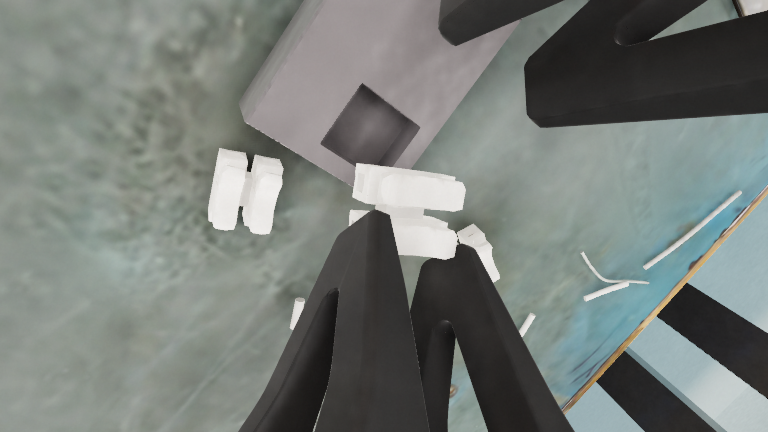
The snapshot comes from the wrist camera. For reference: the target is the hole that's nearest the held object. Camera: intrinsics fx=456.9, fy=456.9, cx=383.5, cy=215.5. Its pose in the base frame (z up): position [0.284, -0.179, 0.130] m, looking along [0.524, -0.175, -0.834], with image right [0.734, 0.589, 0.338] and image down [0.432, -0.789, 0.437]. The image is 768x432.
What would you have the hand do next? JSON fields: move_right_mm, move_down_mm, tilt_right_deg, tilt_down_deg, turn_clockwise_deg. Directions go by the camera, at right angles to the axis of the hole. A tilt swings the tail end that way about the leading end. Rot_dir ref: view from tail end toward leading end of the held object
{"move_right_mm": 4.6, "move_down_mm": -7.4, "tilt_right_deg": -5, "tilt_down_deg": 15, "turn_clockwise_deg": 24}
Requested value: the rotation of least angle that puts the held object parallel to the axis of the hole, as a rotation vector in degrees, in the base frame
[15, 5, 0]
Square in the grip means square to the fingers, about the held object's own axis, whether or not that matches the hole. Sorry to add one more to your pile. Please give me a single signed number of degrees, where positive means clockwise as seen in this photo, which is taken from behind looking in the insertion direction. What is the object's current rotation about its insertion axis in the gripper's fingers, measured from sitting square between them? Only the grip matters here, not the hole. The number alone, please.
-15
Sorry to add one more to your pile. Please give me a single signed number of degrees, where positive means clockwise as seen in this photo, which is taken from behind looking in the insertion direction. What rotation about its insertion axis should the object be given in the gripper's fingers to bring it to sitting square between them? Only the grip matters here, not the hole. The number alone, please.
15
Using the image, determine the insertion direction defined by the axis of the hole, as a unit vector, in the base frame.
[0.00, 0.00, -1.00]
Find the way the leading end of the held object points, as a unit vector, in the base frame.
[0.09, -0.25, -0.96]
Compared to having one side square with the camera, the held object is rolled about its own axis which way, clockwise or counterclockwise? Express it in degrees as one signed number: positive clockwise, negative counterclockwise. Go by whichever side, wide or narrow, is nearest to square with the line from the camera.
-15
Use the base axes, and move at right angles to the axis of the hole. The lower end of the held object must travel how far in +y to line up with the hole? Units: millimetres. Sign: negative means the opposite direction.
9
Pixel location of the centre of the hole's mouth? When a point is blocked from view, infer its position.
(372, 135)
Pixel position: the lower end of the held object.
(391, 207)
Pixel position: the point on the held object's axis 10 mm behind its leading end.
(413, 215)
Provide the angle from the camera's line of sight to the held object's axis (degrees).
27°
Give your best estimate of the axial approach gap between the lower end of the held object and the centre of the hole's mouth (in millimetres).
27 mm
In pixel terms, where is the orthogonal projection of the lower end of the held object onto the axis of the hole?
(412, 172)
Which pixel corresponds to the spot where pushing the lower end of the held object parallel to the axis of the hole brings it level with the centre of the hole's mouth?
(356, 164)
